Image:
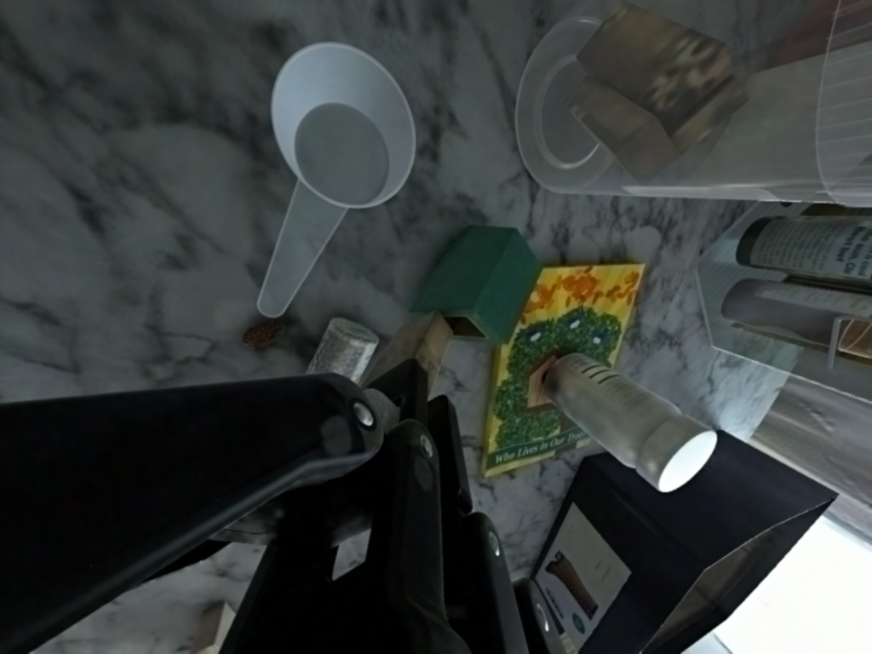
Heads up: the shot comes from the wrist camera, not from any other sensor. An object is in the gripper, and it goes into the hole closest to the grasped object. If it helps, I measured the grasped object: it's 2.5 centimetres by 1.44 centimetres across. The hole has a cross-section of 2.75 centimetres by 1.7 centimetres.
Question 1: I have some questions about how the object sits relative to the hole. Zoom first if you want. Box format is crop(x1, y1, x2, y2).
crop(360, 270, 530, 440)
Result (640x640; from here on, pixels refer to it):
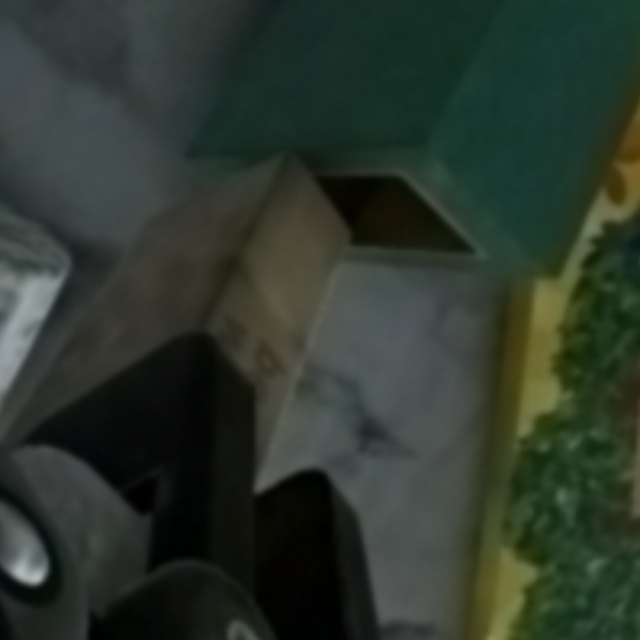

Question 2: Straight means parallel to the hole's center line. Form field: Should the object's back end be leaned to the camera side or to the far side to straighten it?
The back end should be leaned 32° to the far side.

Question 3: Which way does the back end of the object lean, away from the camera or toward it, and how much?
Toward the camera, 32 degrees.

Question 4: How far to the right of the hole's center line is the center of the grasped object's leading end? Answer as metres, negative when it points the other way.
-0.0130

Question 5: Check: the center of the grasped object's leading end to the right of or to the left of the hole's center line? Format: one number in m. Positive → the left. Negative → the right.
0.0130

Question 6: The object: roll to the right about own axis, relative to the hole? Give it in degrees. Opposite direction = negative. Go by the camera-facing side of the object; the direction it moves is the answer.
0

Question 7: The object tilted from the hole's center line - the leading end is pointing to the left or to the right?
Left

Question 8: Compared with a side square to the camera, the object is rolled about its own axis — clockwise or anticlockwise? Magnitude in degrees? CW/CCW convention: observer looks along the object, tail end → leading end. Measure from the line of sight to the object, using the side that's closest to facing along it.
Clockwise, 32°
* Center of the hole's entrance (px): [366, 214]
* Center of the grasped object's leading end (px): [248, 223]
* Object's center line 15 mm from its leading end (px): [211, 294]
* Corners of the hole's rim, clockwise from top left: [264, 177], [399, 174], [479, 254], [340, 245]
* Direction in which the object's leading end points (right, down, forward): [0.27, -0.57, 0.78]
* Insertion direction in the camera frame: [0.47, -0.82, 0.33]
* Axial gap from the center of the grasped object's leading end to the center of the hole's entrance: 0.0086 m
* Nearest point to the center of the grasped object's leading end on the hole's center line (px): [337, 267]
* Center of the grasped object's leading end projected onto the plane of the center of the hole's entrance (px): [279, 171]
